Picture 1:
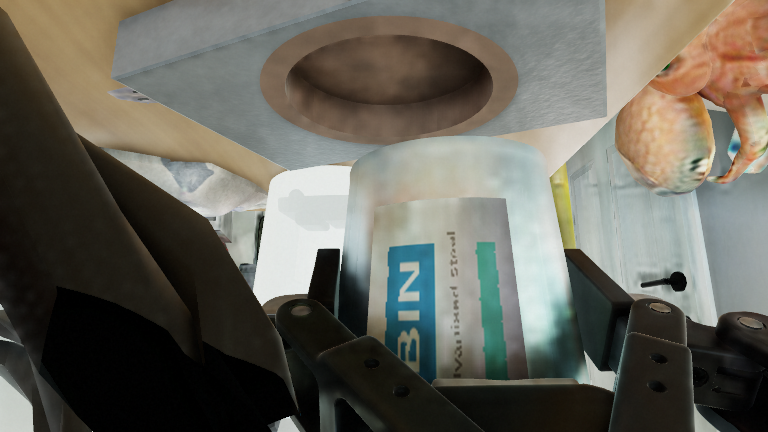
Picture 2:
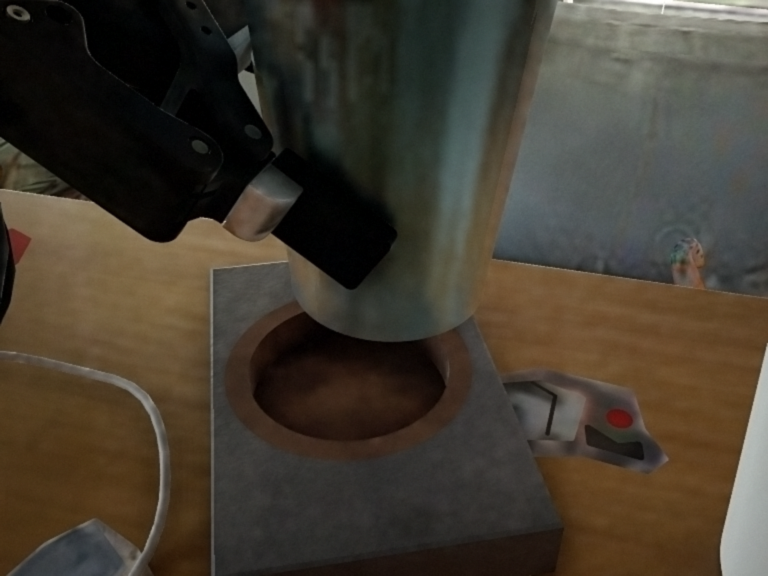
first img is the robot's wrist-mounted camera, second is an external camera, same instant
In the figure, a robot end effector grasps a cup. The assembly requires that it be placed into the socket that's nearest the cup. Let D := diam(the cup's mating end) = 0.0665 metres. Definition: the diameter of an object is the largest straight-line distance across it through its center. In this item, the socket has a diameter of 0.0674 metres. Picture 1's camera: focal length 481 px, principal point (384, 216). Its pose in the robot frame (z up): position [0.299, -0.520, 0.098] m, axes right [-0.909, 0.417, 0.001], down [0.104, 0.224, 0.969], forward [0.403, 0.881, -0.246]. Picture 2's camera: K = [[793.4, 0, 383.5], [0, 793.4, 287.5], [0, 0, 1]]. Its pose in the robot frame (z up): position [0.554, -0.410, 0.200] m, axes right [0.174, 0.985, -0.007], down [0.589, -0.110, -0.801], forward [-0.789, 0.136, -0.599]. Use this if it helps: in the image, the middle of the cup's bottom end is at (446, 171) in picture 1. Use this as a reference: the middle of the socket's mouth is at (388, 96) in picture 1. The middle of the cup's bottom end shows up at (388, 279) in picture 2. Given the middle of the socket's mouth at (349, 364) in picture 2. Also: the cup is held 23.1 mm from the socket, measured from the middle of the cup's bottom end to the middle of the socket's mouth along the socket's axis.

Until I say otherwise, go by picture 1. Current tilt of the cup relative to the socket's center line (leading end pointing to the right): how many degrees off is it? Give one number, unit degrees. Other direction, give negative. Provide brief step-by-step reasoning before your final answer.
Leading end at (446, 171)
50 mm back along its center line: (452, 323)
If it were straight, that would be at (451, 323)
The difference has a component of 1.7 px to the right
At about 3.22 px/mm, that's 1.7 / 3.22 = 0.5 mm
Its back end leans asin(0.5 / 50) = 1° that way, so its leading end points to the left
Final answer: -1
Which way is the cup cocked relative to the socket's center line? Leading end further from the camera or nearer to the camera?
nearer
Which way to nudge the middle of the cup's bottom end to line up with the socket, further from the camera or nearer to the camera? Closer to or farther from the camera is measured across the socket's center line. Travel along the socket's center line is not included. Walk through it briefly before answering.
Picture 1: leading end at (446, 171), socket at (388, 96)
Picture 2: leading end at (388, 279), socket at (349, 364)
Let g be the gap along the axis, d the offset away from picture 1's camera, and s the offset to the right in picture 1
s ≈ 18.6 mm
In picture 1 it looks 24.6 mm out along the axis: 0.88 g + 0.47 d - 0.03 s = 24.6
In picture 2 it looks 14.3 mm across the axis (right is positive): 0.97 d + 0.24 s = 14.3
Solving: g = 23.2 mm, d = 10.1 mm
Final answer: nearer
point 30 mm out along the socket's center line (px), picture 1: (389, 182)
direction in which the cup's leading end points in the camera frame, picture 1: [-0.01, -0.98, 0.22]
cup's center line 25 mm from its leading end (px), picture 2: (391, 215)
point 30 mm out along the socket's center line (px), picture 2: (346, 293)
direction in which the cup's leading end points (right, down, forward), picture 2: [-0.03, 0.80, 0.60]
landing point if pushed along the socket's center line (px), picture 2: (389, 332)
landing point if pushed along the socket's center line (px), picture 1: (443, 108)
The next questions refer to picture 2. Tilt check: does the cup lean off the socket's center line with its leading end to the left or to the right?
left
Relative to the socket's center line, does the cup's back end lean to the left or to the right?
right
